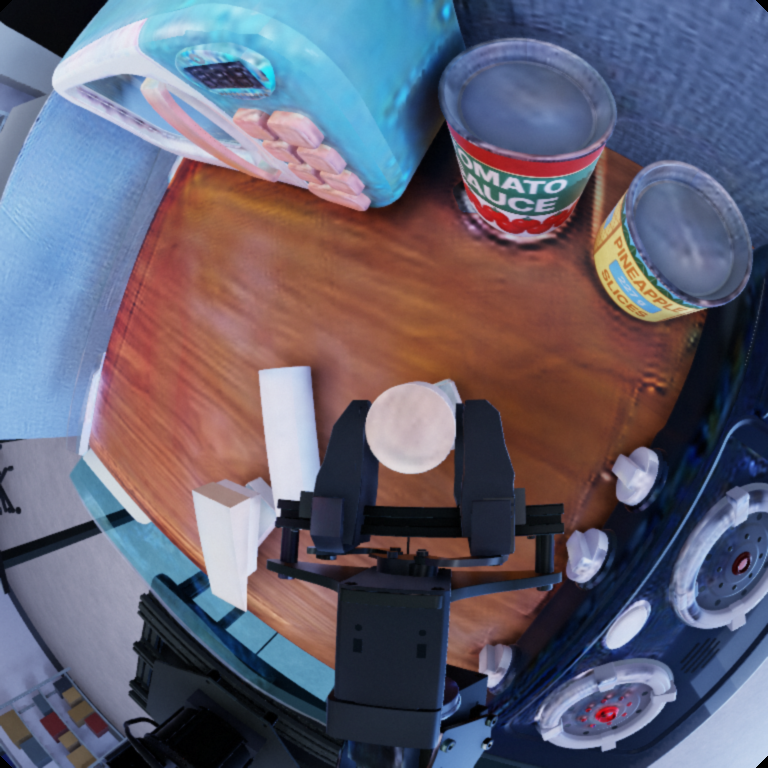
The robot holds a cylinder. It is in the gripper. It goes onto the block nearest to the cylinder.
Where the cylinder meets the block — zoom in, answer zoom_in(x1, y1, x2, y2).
zoom_in(320, 290, 520, 490)
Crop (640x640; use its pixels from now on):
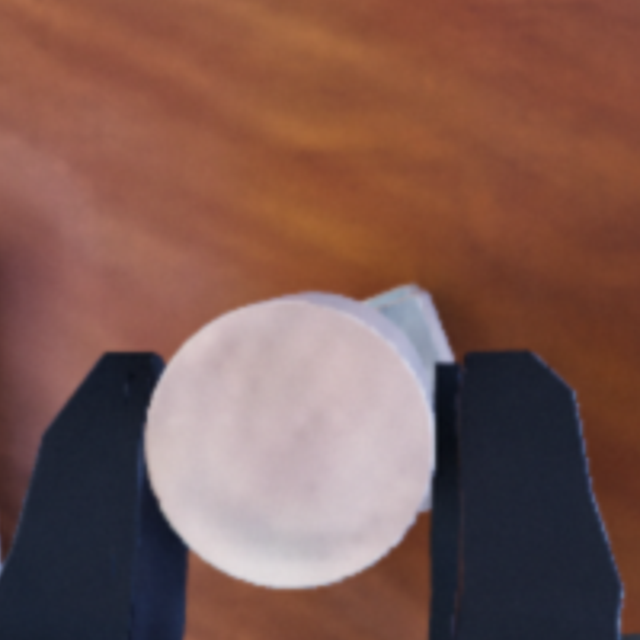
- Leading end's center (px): x=314, y=411
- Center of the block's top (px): x=352, y=428
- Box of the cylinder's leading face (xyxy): [197, 292, 432, 526]
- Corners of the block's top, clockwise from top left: x=214, y=369, x=417, y=289, x=492, y=488, x=288, y=558
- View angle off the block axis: 13°
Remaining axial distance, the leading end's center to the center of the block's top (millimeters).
Unclear when looking along the axis: probably 13 to 30 mm. A side view would help.
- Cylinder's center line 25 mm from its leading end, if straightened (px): x=268, y=443
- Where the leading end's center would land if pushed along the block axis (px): x=339, y=393
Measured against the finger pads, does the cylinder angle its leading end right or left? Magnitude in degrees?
0°
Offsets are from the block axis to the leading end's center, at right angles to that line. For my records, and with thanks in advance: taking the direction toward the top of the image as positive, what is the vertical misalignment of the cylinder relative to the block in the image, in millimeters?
+4.9 mm
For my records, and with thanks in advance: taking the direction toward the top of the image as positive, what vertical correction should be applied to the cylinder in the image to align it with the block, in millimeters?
-4.9 mm
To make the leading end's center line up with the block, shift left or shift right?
Right
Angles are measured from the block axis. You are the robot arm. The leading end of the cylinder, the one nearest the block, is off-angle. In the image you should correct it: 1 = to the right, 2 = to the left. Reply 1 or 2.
1
